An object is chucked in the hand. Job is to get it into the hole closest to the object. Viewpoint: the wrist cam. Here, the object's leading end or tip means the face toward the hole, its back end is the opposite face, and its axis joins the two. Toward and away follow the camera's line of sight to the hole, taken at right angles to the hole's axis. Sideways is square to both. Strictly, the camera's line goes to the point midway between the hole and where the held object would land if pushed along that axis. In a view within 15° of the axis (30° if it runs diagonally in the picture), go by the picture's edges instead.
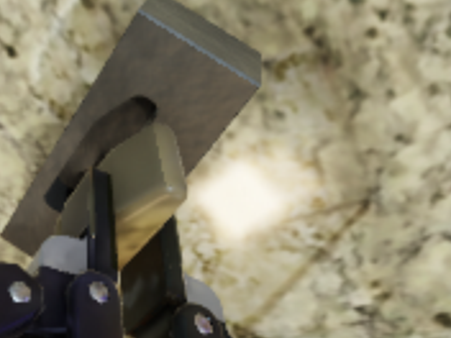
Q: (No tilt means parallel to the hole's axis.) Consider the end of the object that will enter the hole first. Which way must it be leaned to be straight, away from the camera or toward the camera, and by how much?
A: Away from the camera, 7.9°
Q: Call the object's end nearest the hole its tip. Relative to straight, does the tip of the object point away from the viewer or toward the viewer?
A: toward
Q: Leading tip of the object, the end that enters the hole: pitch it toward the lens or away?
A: Away
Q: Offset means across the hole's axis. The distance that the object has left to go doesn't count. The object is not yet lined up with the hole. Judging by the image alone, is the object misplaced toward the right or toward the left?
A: Toward the right
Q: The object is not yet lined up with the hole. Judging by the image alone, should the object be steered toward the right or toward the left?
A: Toward the left
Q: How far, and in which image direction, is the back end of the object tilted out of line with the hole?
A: 20.2° to the right
